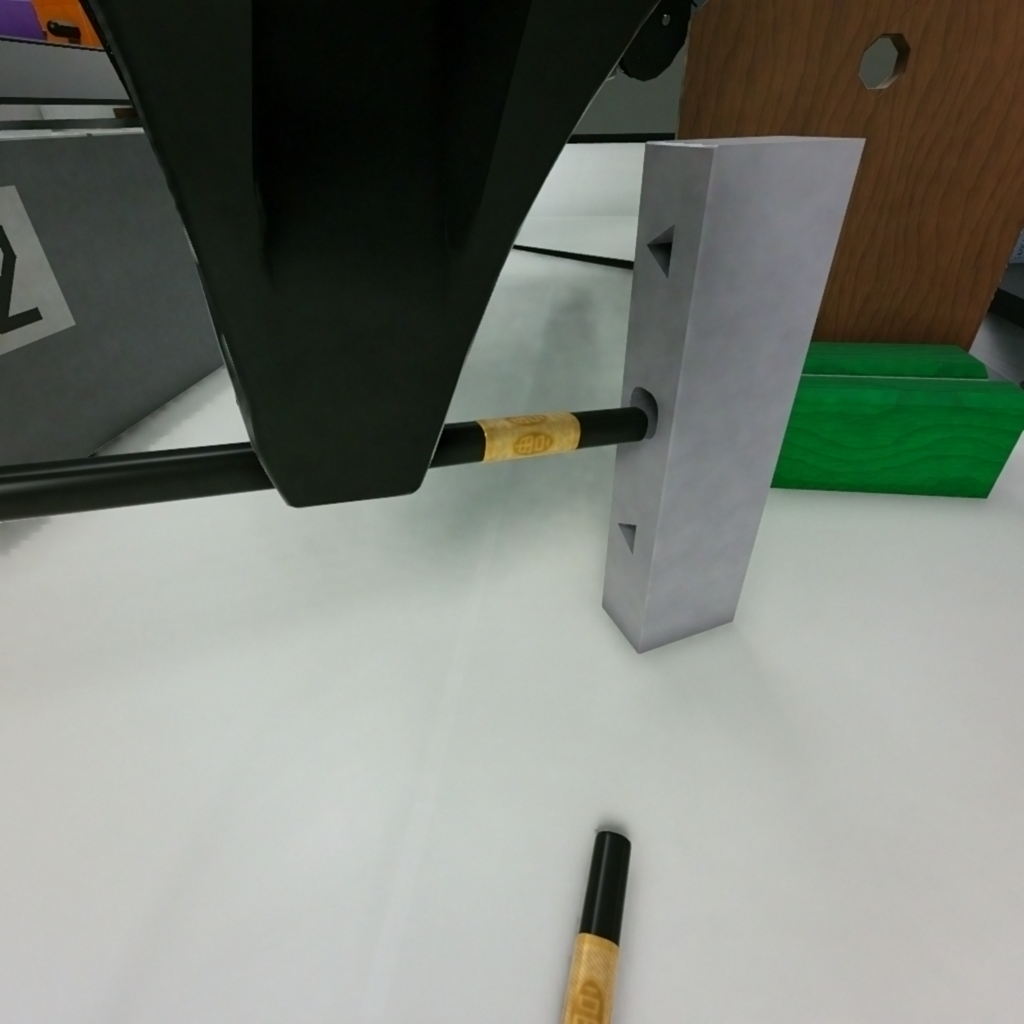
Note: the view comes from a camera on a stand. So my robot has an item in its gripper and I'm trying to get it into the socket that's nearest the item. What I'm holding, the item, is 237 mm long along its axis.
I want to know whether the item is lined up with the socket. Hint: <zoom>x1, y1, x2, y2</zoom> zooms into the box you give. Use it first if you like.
<zoom>490, 310, 700, 520</zoom>
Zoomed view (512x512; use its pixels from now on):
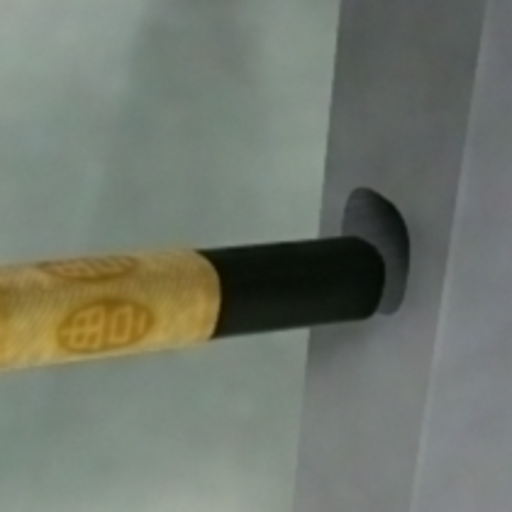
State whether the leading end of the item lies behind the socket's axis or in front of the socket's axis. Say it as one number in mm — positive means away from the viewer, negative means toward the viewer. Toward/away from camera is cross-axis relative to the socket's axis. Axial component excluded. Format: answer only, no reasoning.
-0.4
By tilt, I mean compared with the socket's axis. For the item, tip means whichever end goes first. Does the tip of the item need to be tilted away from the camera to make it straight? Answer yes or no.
no
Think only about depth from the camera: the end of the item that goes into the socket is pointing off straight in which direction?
Away from the camera
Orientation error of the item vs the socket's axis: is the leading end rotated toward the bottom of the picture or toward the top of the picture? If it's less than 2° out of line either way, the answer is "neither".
Down
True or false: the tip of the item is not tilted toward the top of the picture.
True
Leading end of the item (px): (363, 277)
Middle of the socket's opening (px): (373, 251)
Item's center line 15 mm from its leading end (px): (217, 293)
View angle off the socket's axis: 58°
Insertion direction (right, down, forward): [0.93, -0.23, 0.30]
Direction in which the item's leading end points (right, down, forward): [0.88, -0.15, 0.46]
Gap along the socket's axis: 1.7 mm
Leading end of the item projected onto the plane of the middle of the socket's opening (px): (380, 273)
